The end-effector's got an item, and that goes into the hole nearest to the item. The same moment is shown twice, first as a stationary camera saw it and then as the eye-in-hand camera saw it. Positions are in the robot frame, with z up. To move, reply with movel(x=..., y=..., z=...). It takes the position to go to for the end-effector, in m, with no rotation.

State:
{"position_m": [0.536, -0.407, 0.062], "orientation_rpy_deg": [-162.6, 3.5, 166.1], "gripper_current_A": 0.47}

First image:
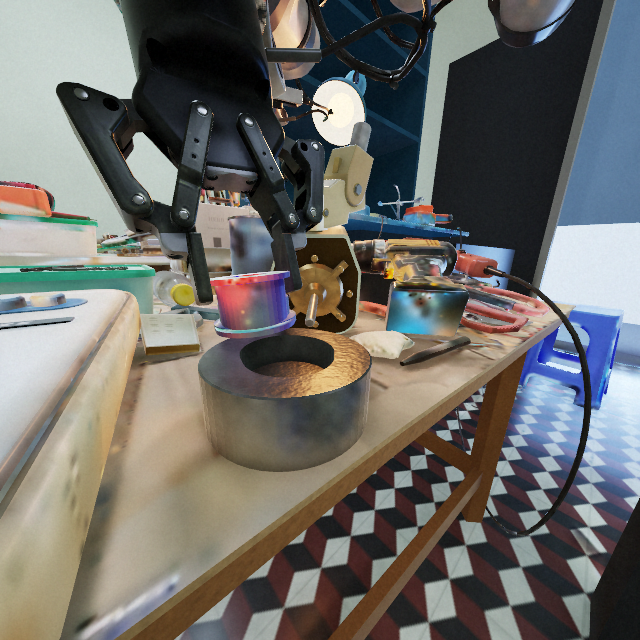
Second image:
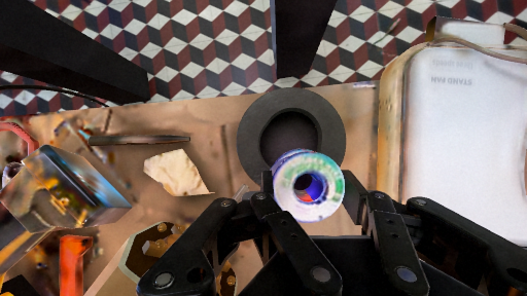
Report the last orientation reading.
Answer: [-162.6, 3.5, 166.1]
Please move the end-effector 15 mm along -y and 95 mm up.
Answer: movel(x=0.536, y=-0.422, z=0.157)
